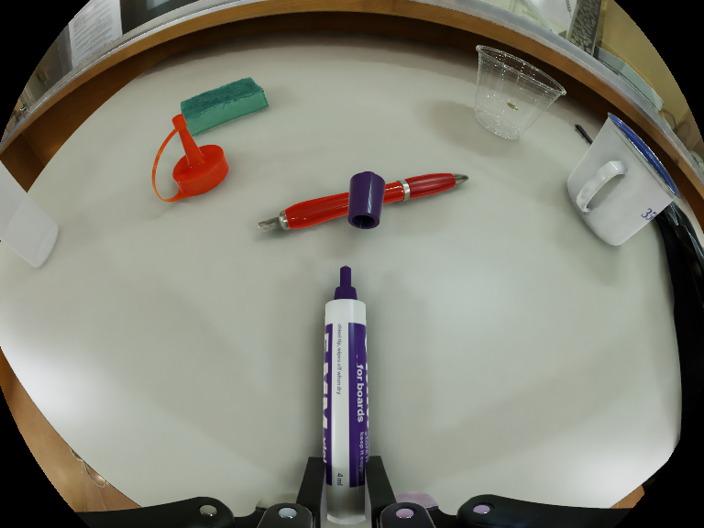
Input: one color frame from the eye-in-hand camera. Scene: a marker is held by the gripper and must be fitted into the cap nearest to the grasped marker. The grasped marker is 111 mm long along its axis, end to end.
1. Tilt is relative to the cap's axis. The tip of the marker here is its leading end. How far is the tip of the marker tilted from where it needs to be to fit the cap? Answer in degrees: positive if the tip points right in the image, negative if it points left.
-7°

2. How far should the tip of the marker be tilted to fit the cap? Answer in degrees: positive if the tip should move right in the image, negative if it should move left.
+7°

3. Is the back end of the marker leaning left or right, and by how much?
Right, 7°

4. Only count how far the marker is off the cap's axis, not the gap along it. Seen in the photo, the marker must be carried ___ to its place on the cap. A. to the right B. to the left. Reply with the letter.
A

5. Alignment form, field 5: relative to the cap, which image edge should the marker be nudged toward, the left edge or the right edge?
Right edge

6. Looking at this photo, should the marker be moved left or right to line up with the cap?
It should be moved right.

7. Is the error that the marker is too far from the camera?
Yes

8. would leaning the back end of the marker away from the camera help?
yes
